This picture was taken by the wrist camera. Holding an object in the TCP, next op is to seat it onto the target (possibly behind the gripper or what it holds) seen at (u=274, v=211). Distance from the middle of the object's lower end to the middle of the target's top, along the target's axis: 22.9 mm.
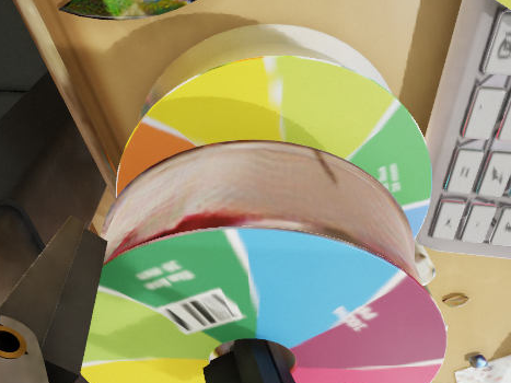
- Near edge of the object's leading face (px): (241, 139)
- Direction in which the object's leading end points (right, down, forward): [0.04, -0.64, 0.77]
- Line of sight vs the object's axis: 49°
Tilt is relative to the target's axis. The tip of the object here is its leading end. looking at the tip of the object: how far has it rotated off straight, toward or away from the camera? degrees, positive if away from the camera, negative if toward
-4°
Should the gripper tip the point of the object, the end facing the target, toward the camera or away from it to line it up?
Away from it
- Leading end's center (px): (255, 269)
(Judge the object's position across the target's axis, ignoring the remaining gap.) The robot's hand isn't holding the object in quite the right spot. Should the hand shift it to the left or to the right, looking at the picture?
It should shift it to the right.
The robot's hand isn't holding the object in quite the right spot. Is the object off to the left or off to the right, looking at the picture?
It's off to the left.
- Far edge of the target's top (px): (280, 314)
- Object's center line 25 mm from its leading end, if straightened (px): (258, 320)
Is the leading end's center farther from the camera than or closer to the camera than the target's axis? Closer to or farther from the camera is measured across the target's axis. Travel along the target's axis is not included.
Farther
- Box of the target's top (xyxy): [115, 55, 432, 314]
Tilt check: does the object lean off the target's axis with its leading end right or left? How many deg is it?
Right, 4°
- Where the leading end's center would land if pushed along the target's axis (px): (253, 231)
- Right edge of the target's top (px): (431, 199)
